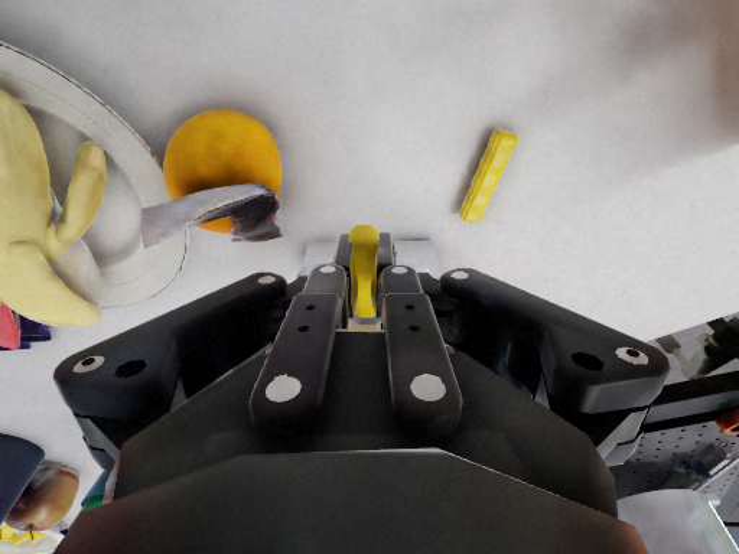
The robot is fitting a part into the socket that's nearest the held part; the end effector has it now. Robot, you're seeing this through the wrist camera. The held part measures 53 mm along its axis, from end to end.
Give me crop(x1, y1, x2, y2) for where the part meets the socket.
crop(270, 210, 420, 360)
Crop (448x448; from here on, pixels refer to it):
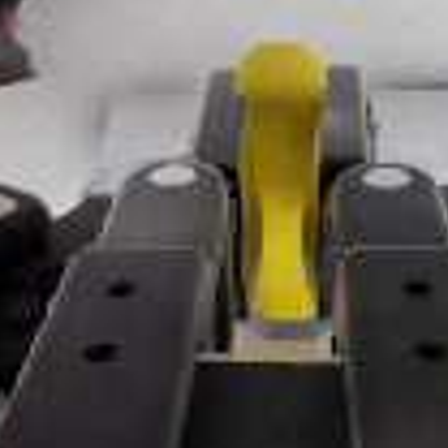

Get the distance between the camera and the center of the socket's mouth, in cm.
18.6 cm

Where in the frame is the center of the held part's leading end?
[288, 294]

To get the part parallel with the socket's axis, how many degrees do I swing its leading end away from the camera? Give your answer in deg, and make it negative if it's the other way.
-8.6

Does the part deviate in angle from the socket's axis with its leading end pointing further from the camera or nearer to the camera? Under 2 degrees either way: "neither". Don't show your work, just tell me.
further

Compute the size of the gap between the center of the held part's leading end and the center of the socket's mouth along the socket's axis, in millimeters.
1 mm

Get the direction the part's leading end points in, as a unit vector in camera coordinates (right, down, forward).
[0.01, 0.66, 0.75]

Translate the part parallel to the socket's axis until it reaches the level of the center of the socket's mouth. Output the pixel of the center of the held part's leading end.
[289, 298]

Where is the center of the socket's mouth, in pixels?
[289, 307]

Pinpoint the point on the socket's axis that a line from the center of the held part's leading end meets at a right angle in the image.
[289, 302]

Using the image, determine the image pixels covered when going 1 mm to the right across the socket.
5.8

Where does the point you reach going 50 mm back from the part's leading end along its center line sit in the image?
[282, 80]

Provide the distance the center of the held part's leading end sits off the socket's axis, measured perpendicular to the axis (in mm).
2 mm
